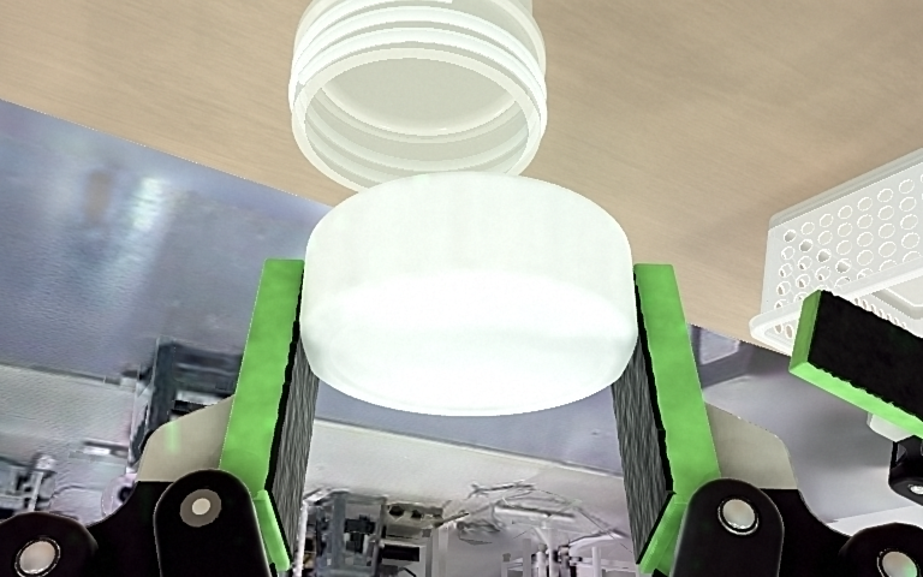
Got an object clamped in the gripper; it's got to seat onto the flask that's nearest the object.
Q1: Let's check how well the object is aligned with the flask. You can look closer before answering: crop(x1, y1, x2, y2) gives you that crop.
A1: crop(220, 0, 790, 570)
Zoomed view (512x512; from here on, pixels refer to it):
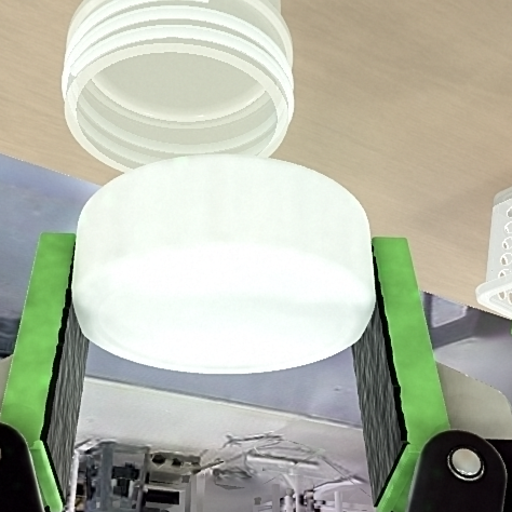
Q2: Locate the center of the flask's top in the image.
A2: [175, 121]
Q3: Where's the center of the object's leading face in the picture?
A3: [223, 236]
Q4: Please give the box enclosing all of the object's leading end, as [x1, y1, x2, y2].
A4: [78, 150, 368, 296]
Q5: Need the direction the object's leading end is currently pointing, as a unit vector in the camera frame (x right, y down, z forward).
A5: [0.01, -0.88, 0.47]
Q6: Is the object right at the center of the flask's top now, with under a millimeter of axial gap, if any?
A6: No
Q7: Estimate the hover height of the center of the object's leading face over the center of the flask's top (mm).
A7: 25.4 mm
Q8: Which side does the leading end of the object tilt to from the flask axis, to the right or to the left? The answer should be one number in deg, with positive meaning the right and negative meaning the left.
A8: 0
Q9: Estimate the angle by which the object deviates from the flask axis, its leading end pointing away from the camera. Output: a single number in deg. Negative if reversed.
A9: 1
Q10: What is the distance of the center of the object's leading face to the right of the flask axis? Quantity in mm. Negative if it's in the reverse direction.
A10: 10.1
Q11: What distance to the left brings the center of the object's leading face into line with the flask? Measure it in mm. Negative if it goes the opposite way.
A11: 10.1
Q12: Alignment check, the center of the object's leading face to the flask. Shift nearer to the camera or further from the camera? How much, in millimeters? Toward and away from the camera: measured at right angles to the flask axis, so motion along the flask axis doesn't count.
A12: Nearer, 1.3 mm
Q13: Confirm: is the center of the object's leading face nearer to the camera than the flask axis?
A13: No
